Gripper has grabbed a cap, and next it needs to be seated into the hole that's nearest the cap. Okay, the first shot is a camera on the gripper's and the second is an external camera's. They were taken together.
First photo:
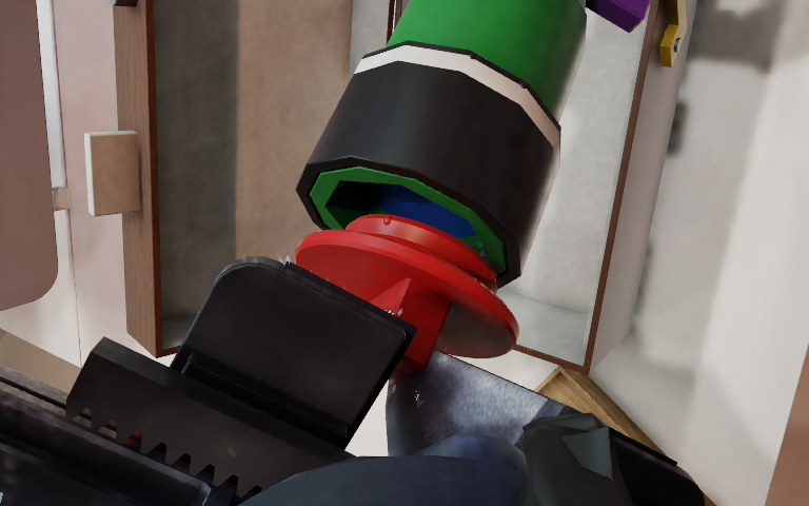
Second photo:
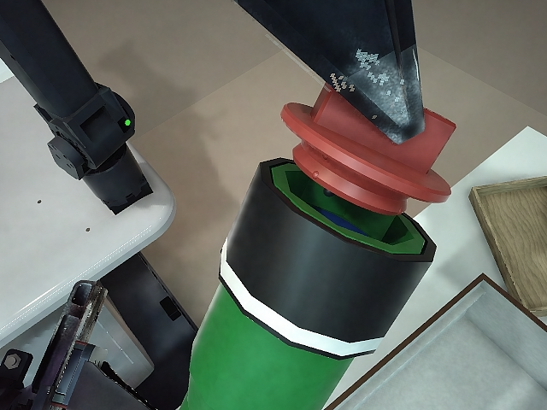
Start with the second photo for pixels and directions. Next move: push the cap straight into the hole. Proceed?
Not yet. Shift the cap 3.8 mm to the right and 5.1 mm nearer to the camera. Then push it straight in.
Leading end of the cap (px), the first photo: (422, 257)
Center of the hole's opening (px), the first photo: (405, 232)
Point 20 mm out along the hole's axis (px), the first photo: (375, 300)
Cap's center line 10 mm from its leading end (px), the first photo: (407, 292)
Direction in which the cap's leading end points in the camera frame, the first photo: [0.37, -0.85, 0.37]
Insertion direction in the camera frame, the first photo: [0.36, -0.84, 0.40]
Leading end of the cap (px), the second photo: (346, 181)
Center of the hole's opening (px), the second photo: (348, 203)
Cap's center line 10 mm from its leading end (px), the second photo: (361, 155)
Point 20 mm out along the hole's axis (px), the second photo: (378, 147)
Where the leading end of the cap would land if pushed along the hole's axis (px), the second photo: (340, 194)
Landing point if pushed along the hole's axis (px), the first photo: (428, 241)
